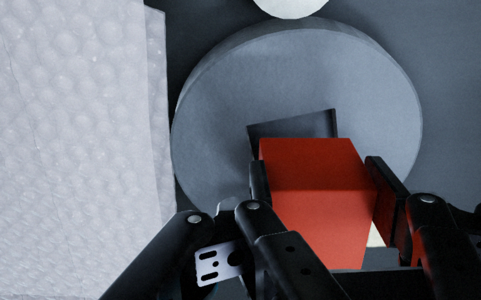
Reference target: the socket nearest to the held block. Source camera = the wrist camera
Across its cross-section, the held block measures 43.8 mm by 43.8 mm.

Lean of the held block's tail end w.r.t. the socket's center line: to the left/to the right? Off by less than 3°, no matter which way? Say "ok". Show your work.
Leading end at (300, 174)
30 mm back along its center line: (311, 212)
If it were straight, that would be at (311, 215)
The difference has a component of 1.3 px to the right
At about 2.27 px/mm, that's 1.3 / 2.27 = 0.6 mm
Its tail end leans asin(0.6 / 30) = 1° that way, so its leading end points to the left
So: ok
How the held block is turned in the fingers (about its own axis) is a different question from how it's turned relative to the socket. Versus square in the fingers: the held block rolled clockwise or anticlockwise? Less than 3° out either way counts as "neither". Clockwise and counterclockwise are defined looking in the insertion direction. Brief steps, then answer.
Across its leading end, its midline runs from (257, 175) to (343, 174)
Square in the fingers, that would run from (257, 176) to (343, 173)
So it's rolled about 2° clockwise
So: neither
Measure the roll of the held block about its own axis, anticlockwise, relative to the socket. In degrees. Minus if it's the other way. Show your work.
Across its leading end, its midline runs from (257, 175) to (343, 174)
Matched to the socket, that would run from (258, 183) to (343, 166)
So it's rolled about 13° clockwise
So: -13
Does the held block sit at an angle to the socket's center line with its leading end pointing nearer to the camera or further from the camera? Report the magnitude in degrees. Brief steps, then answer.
If it were straight, the held block would be seen about 39° from end-on
It's seen about 35° from end-on
Its tail end leans 39 - 35 = 4° nearer to the camera, so its leading end points further from the camera
So: Further, 4°
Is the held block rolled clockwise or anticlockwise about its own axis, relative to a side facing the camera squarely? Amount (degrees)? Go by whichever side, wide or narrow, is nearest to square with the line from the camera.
Clockwise, 18°
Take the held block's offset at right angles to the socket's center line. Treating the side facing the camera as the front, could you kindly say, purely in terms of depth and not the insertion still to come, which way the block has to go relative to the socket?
Toward the front
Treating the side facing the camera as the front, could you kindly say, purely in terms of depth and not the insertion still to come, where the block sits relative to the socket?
Behind it
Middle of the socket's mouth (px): (295, 153)
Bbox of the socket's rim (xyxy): [244, 107, 341, 193]
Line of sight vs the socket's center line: 36°
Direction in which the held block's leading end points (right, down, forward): [-0.03, -0.50, 0.86]
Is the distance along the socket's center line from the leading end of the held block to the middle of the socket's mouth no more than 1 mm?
No
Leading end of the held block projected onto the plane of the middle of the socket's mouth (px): (297, 161)
